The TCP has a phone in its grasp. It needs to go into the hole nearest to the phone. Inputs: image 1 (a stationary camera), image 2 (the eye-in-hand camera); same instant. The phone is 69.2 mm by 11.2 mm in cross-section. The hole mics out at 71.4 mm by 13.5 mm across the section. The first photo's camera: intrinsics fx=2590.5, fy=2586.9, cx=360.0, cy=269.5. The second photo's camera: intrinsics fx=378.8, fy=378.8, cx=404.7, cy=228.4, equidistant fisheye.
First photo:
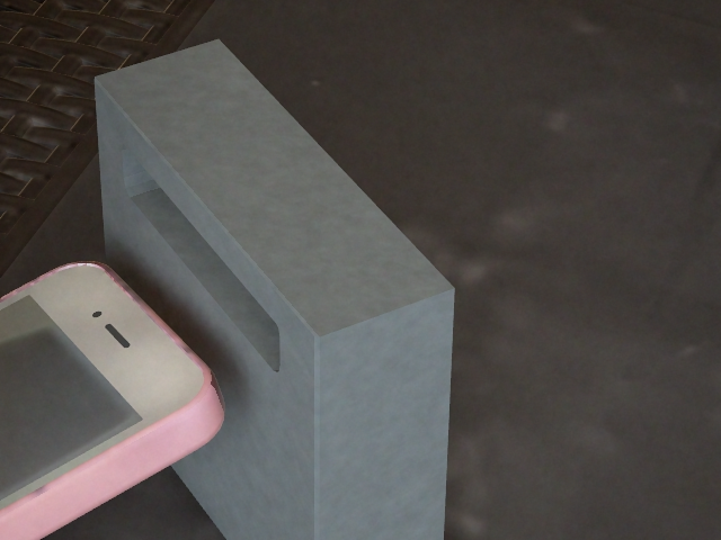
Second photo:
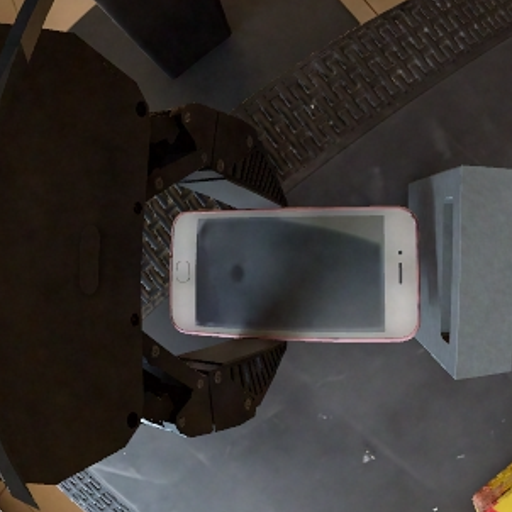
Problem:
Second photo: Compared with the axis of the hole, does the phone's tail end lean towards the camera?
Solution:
no

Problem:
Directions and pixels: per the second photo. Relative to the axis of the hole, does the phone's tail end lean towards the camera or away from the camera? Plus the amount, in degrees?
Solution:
12.0° away

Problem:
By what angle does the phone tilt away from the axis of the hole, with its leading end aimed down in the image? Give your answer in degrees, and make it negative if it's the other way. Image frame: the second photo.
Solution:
0.5

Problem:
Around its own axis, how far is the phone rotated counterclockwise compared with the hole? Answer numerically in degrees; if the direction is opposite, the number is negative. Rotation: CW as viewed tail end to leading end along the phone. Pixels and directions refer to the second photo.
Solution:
10.0

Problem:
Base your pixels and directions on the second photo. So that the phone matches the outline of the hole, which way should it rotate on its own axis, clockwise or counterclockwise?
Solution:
clockwise

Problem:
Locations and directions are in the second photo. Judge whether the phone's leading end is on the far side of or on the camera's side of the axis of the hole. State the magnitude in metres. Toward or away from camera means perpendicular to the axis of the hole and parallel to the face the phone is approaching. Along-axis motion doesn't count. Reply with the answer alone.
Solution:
0.015 m to the far side

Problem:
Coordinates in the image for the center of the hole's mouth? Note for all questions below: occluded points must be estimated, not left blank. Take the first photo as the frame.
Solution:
(197,255)

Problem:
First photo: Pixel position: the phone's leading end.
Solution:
(166,331)

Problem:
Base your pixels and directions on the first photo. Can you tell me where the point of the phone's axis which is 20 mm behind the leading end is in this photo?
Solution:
(83,377)

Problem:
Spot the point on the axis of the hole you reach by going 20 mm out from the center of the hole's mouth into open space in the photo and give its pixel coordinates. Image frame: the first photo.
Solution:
(111,285)

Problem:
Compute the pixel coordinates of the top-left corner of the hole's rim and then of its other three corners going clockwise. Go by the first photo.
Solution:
(121,141), (279,327), (280,378), (124,190)

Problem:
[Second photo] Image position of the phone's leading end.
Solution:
(419,273)

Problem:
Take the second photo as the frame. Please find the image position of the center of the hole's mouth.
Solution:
(447,270)

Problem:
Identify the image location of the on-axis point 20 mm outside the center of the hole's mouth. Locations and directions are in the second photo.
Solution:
(407,272)

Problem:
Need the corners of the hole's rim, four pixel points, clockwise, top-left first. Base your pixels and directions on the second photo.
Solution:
(443,197), (453,196), (449,345), (440,337)

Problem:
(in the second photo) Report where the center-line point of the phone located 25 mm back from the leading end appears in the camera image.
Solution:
(371,274)

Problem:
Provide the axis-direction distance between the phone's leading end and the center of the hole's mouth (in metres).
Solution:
0.009

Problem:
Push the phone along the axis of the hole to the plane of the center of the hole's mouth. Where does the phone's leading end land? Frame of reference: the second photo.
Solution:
(437,272)

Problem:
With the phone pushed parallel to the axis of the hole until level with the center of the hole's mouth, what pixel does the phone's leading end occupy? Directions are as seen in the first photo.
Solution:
(206,317)

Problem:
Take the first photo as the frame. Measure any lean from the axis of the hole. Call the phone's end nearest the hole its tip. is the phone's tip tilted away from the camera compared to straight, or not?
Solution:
no

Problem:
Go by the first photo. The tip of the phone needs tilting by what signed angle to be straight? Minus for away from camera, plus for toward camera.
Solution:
-7.2°

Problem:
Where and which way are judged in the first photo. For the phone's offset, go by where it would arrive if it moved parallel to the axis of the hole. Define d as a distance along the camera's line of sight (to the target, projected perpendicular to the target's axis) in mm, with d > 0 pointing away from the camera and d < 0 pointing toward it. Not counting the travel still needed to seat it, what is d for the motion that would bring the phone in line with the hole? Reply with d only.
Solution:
-8

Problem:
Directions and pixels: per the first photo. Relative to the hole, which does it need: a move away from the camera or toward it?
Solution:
toward
